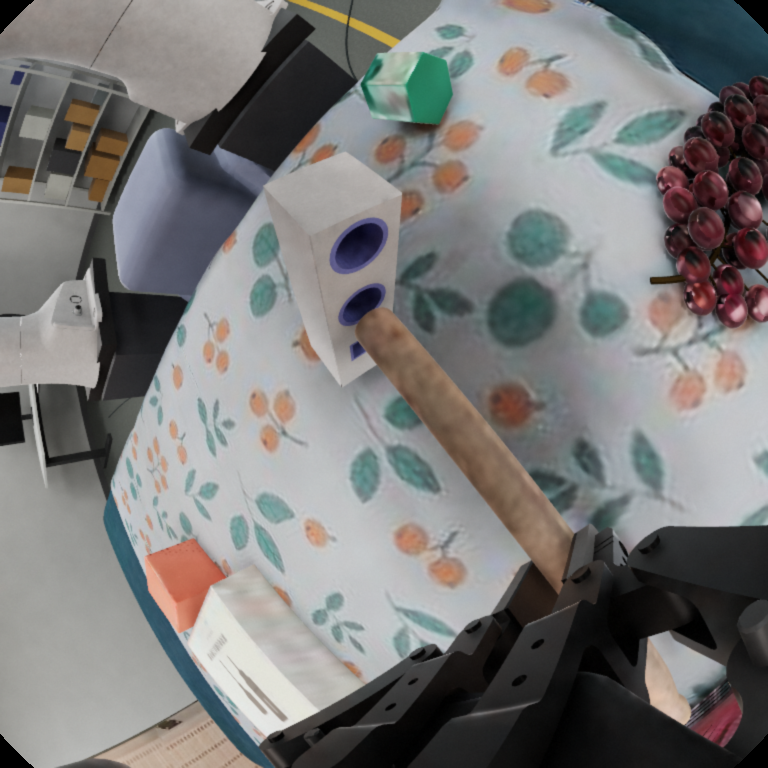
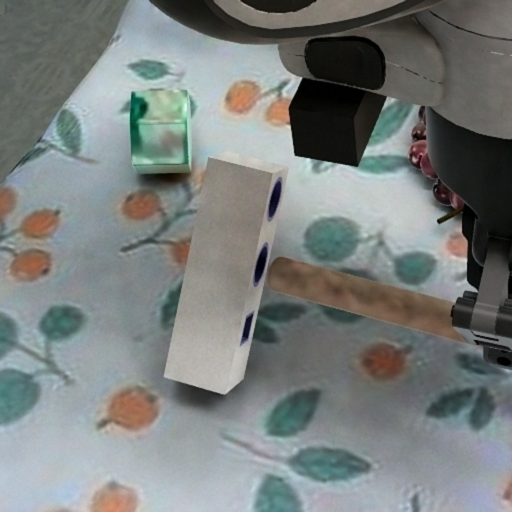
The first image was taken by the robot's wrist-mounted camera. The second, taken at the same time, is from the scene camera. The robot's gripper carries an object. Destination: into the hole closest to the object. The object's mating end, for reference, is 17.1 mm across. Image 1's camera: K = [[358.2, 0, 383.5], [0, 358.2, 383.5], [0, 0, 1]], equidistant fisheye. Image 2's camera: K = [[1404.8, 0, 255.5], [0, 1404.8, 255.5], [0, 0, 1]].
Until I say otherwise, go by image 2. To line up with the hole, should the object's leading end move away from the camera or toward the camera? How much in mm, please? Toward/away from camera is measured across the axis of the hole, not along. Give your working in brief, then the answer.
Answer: Image 2: leading end at [269, 271], hole at [260, 264]
Image 1: leading end at [367, 318], hole at [362, 305]
Let g be the gap along the axis, d the offset away from image 2's camera, and s the offset downward in image 2
s ≈ 2.3 mm
In image 2 it looks 4.7 mm out along the axis: 0.98 g + 0.22 d = 4.7
In image 1 it looks -1.6 mm across the axis (right is positive): 0.84 d - 0.55 s = -1.6
Solving: g = 4.9 mm, d = -0.4 mm
Answer: away, 0.4 mm
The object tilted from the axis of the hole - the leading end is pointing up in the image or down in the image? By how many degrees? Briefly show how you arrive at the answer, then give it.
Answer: Leading end at [269, 271]
50 mm back along its center line: [369, 298]
If it were straight, that would be at [369, 298]
The difference has a component of 0.1 px down in the image
At about 2.13 px/mm, that's 0.1 / 2.13 = 0.0 mm
Its tail end leans asin(0.0 / 50) = 0° that way
Answer: 0 degrees
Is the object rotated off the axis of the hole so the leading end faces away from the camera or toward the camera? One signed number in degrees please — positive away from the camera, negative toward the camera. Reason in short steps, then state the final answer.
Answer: If it were straight, the object would be seen about 78° from end-on
It's seen about 78° from end-on
Its tail end leans 78 - 78 = 0°
Answer: 0
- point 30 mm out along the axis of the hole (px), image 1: [410, 361]
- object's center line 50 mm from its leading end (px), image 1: [452, 419]
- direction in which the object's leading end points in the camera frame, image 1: [-0.59, -0.75, 0.29]
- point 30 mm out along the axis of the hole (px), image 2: [320, 280]
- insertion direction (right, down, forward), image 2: [-0.94, -0.25, 0.22]
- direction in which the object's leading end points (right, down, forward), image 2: [-0.94, -0.25, 0.22]
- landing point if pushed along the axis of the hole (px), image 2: [259, 269]
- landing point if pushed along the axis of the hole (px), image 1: [360, 309]
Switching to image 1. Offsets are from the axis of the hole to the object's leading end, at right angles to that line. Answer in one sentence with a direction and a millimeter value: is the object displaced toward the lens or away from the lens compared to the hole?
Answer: It is displaced 1.7 mm away from the lens.
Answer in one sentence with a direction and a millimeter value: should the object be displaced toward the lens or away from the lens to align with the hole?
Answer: It should be displaced 1.7 mm toward the lens.
